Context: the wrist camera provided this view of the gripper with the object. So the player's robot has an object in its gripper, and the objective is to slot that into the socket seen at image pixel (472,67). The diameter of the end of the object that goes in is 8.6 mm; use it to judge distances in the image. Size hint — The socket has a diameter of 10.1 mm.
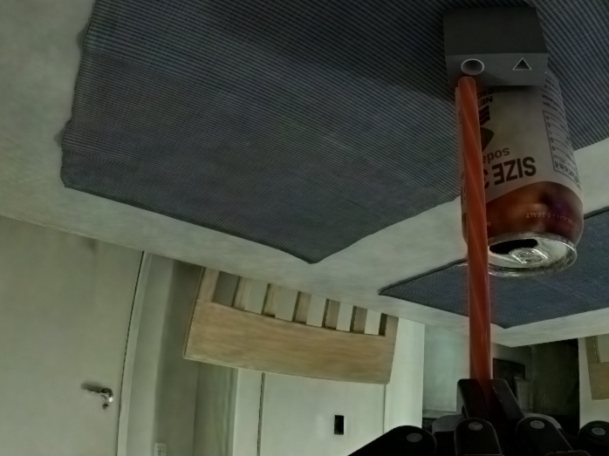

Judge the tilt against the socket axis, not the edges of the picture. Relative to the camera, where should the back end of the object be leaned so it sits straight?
Toward the camera
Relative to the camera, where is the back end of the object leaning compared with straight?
Away from the camera
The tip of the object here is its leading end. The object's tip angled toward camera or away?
toward
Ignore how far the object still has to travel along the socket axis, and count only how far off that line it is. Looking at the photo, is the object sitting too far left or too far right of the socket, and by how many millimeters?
Too far left, 4 mm
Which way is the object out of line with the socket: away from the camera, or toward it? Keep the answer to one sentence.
It is out of line away from the camera.
